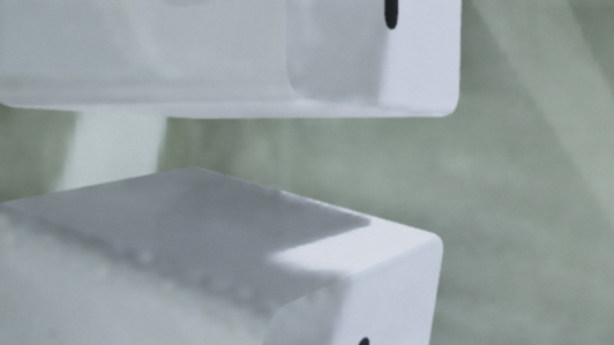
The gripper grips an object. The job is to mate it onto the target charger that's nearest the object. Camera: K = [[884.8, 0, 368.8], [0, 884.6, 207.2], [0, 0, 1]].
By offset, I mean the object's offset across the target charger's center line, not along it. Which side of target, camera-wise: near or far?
Far.

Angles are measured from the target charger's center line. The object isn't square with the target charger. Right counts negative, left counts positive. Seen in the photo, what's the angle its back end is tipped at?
5°

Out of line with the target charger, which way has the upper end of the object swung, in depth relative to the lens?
Away from the lens
